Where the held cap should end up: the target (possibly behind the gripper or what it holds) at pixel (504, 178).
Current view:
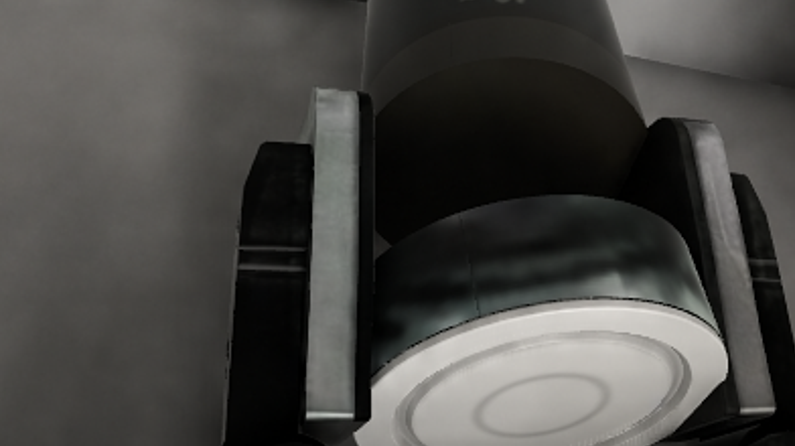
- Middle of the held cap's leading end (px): [519, 302]
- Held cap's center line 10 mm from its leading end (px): [536, 383]
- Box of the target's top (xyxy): [353, 57, 652, 277]
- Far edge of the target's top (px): [515, 277]
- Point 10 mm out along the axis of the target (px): [510, 233]
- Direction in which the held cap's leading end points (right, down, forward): [-0.14, -0.72, 0.68]
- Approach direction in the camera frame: [-0.04, -0.62, 0.78]
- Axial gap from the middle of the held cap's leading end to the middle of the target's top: 21 mm
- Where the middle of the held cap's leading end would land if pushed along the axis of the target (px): [506, 177]
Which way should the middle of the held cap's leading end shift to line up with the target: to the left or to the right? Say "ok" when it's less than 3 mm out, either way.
ok
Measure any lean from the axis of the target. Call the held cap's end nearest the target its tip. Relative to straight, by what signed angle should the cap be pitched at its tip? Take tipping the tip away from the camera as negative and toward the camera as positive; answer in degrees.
-9°
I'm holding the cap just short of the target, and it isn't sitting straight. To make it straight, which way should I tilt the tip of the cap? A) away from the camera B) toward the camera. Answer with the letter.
A
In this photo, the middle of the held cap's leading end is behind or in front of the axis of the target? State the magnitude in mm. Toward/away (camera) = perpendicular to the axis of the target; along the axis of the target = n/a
0 mm
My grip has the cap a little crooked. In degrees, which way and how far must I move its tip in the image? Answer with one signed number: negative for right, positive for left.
-5°
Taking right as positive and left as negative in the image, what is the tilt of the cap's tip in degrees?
-5°
